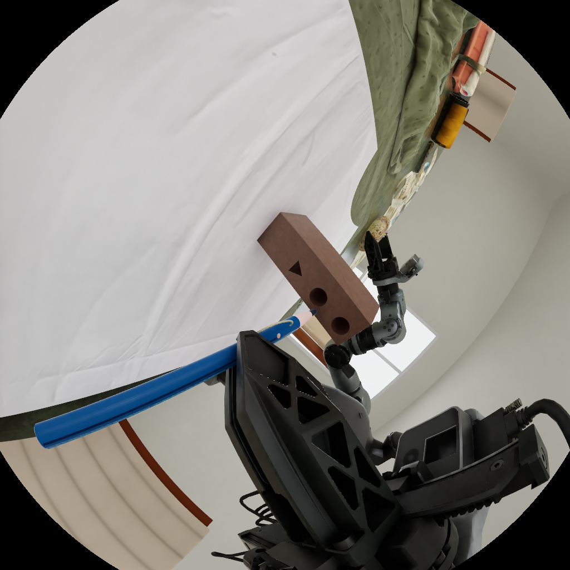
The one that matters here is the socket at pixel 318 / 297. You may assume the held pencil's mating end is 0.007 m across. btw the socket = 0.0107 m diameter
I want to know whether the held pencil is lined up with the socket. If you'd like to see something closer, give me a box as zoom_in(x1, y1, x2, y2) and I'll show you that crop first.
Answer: zoom_in(250, 250, 350, 350)
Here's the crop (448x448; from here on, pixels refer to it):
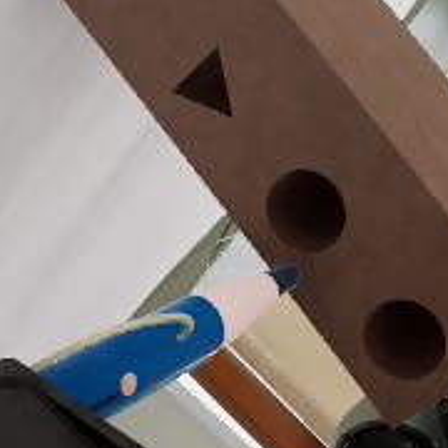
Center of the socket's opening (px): (305, 211)
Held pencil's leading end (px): (296, 271)
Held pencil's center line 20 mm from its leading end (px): (205, 321)
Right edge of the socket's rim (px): (345, 217)
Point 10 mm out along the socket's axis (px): (271, 233)
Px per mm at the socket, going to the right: 7.5
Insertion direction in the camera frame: [0.51, -0.21, 0.83]
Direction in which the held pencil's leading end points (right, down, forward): [0.60, -0.18, 0.78]
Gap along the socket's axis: 1 mm
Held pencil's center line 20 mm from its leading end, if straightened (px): (223, 327)
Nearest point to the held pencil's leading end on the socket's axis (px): (301, 213)
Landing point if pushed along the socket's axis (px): (300, 268)
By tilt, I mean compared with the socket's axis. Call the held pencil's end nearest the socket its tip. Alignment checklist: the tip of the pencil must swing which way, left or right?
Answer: left
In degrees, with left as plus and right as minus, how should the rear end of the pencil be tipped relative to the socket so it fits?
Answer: -6.2°
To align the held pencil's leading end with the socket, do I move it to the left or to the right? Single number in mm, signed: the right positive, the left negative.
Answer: 0
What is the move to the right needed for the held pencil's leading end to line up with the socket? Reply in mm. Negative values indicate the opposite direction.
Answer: 0
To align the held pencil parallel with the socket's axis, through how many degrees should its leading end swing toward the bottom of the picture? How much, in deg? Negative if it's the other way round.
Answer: -0.5
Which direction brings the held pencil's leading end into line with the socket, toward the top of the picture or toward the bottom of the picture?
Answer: Up
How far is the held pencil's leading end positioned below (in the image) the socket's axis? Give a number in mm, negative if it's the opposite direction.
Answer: 8
